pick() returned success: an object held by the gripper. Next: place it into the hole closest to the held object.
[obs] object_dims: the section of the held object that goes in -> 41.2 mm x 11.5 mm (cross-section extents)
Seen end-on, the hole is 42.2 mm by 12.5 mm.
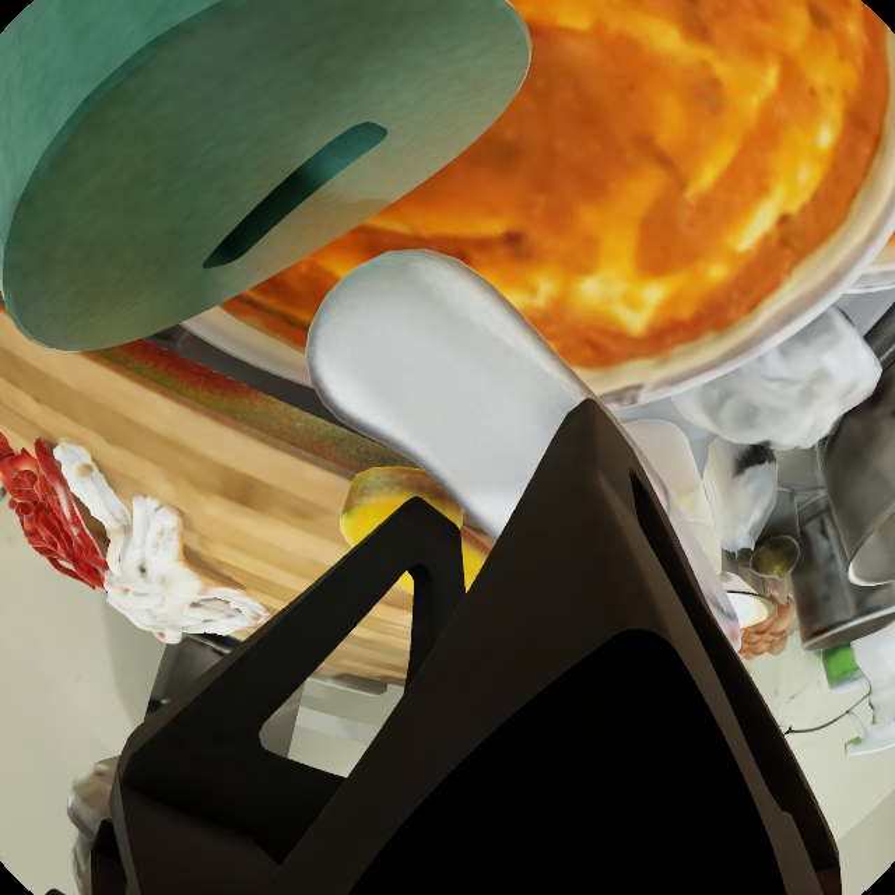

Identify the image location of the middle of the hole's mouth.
[284, 200]
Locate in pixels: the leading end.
[337, 284]
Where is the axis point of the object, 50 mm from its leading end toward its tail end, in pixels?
[519, 481]
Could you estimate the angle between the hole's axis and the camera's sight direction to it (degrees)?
68°
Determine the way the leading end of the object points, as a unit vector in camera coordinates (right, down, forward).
[-0.65, -0.68, -0.33]
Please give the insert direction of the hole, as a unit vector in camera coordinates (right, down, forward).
[-0.48, -0.82, -0.32]
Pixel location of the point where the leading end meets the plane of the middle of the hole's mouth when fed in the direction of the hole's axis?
[286, 197]
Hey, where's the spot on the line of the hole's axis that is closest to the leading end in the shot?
[335, 286]
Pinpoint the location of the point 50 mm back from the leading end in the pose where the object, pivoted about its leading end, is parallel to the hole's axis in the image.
[475, 516]
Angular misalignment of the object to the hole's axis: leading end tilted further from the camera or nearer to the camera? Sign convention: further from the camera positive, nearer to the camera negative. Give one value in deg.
-1
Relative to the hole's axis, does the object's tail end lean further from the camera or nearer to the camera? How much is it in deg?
further, 1°
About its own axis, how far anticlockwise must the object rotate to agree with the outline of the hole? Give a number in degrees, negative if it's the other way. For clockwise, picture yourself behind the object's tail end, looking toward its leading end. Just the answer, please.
-10
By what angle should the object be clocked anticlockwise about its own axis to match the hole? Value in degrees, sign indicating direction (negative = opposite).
-10
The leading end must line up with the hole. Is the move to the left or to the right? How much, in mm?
left, 0.5 mm
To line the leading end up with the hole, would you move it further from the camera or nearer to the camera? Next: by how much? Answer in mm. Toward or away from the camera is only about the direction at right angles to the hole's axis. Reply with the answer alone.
further, 0.5 mm
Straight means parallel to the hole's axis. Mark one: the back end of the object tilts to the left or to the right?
right
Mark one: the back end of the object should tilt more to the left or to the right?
left
